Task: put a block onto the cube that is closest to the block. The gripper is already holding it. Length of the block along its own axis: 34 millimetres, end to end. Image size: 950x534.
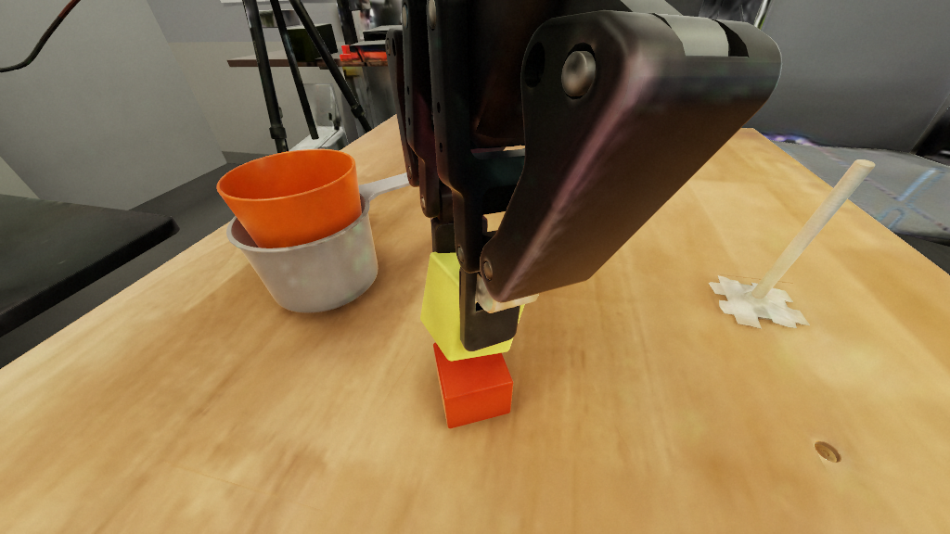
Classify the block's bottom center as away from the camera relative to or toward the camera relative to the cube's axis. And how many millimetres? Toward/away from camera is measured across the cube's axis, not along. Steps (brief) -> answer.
Bottom at (463, 335), cube at (470, 360)
Gap along the axis ≈ 22.2 mm
Pushed straight on, it lands at (465, 365)
Its miss has a component of 4.1 px toward the camera
Scale that way ≈ 1.75 px/mm
Offset = 4.1 / 1.75 = 2.3 mm
So: toward, 2.3 mm

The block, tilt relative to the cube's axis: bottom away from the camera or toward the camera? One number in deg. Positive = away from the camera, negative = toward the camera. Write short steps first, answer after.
Bottom at (463, 335)
10 mm back along its center line: (467, 317)
If it were straight, that would be at (462, 319)
The difference has a component of 2.5 px away from the camera
At about 1.76 px/mm, that's 2.5 / 1.76 = 1.4 mm
Its back end leans asin(1.4 / 10) = 8° that way, so its bottom points toward the camera
So: -8

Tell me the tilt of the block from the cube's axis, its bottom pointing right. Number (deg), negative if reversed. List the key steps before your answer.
Bottom at (463, 335)
10 mm back along its center line: (467, 317)
If it were straight, that would be at (462, 319)
The difference has a component of 5.6 px right
At about 2.37 px/mm, that's 5.6 / 2.37 = 2.4 mm
Its back end leans asin(2.4 / 10) = 14° that way, so its bottom points left
So: -14

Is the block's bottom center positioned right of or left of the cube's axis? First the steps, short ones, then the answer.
Bottom at (463, 335), cube at (470, 360)
Gap along the axis ≈ 22.2 mm
Pushed straight on, it lands at (465, 365)
Its miss has a component of 5.6 px left
Scale that way ≈ 2.07 px/mm
Offset = 5.6 / 2.07 = 2.7 mm
So: left
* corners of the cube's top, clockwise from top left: (432, 342), (492, 328), (514, 381), (444, 399)
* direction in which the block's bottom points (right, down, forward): [-0.20, 0.85, 0.48]
